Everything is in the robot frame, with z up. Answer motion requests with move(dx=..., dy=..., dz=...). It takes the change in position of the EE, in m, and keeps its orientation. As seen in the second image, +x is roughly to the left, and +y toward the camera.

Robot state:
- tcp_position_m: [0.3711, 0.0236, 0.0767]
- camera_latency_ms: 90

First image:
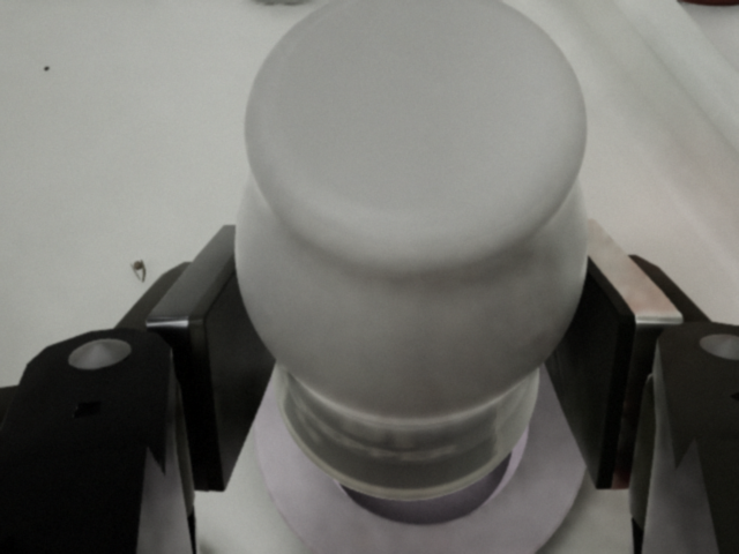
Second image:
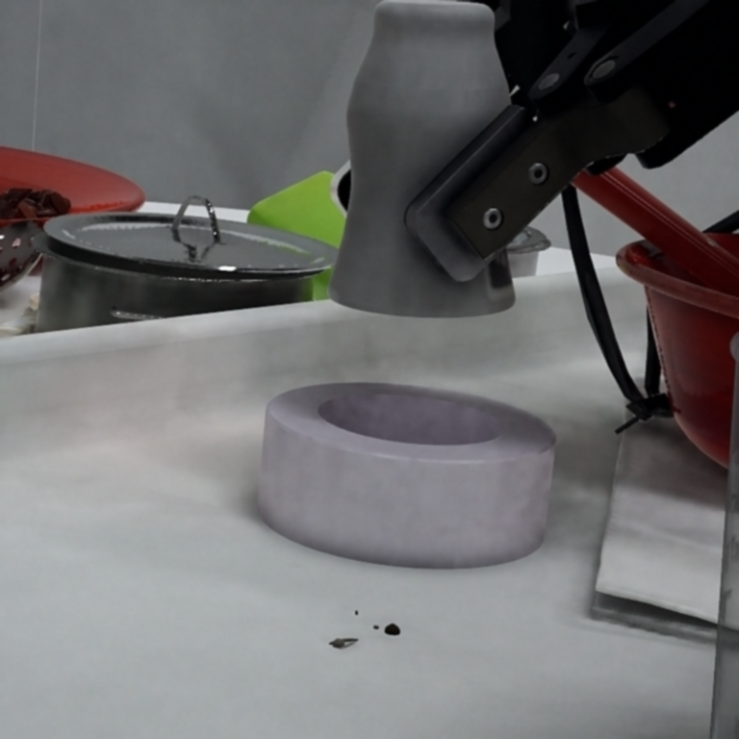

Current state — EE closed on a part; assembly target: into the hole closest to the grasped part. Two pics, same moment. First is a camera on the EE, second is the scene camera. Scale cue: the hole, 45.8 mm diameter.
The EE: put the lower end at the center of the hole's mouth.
move(dx=-0.0005, dy=-0.0035, dz=-0.0305)
